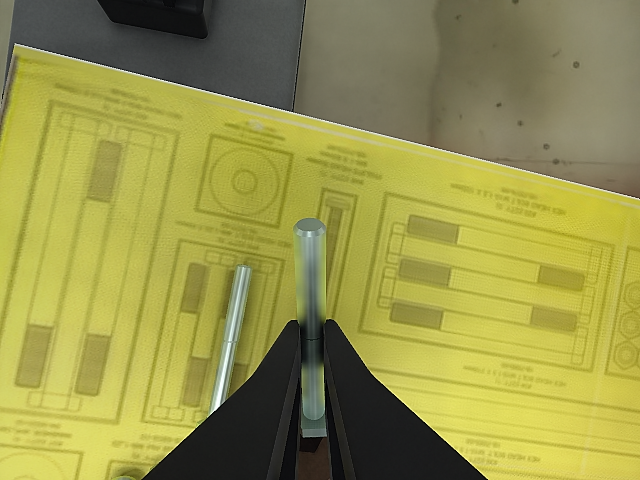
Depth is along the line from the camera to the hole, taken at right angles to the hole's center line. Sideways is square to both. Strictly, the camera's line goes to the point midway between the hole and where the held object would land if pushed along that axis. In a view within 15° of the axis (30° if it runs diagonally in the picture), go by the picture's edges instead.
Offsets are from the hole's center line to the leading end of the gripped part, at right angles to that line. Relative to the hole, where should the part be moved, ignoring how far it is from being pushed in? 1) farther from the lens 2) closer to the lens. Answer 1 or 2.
1
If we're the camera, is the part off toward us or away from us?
toward us
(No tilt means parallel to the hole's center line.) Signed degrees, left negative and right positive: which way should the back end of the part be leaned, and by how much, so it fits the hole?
+14°
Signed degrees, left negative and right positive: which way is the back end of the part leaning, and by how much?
-14°
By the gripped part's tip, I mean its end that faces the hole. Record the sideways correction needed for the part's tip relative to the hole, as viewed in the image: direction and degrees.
Left, 14°
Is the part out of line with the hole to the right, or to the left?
right
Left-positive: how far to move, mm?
1.9 mm
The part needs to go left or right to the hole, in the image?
Left
